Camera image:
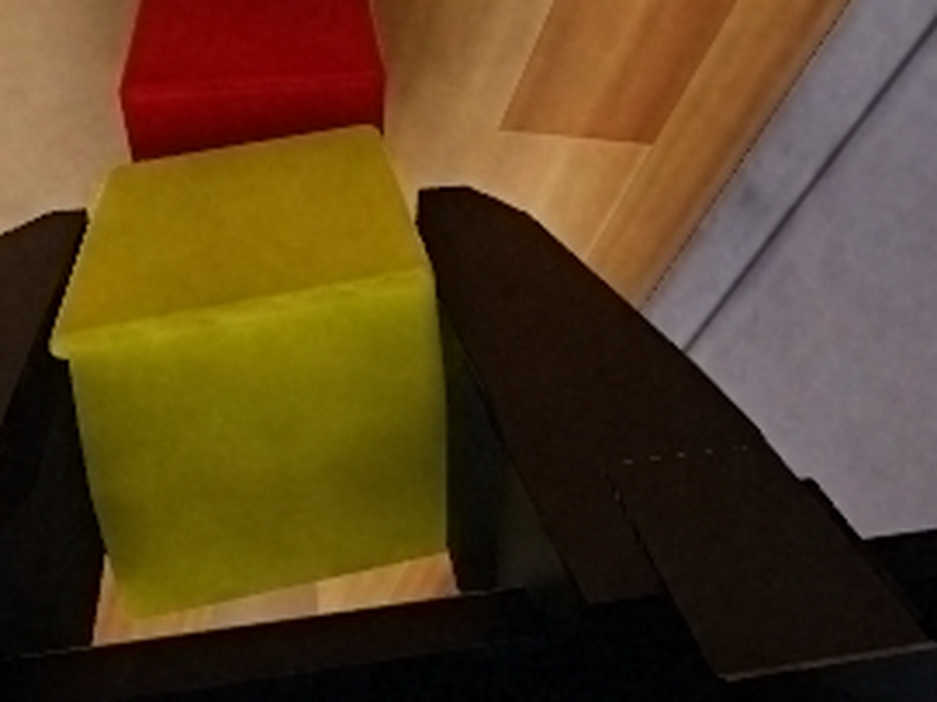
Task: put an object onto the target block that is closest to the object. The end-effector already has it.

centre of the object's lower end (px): (263, 255)
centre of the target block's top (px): (261, 179)
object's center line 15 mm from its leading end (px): (267, 342)
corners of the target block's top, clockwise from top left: (115, 93), (388, 76), (380, 248), (151, 267)
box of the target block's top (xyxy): [115, 76, 388, 267]
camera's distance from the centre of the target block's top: 10.0 cm
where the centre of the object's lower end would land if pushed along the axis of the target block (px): (261, 204)
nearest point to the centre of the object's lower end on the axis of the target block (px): (262, 229)
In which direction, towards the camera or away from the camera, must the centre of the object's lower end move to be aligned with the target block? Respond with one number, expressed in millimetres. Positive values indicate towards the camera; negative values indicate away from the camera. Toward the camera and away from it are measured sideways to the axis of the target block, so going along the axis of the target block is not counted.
+4.4
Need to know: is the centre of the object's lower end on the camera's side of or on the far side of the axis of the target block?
far side
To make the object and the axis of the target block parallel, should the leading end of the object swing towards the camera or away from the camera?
towards
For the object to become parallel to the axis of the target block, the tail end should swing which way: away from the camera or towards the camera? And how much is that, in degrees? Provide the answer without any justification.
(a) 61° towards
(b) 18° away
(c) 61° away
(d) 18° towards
b
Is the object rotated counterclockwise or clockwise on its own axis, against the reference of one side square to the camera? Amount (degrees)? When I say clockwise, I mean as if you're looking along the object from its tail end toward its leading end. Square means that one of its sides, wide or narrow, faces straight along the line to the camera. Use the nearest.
6° counterclockwise
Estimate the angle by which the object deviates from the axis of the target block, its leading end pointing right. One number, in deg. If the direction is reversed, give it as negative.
-1
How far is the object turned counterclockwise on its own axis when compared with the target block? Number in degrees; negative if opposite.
+5
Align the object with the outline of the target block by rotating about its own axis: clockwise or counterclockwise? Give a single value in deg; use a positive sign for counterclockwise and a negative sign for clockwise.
-5
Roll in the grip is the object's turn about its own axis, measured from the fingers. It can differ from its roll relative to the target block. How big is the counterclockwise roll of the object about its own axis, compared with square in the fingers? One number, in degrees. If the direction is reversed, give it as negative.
+6
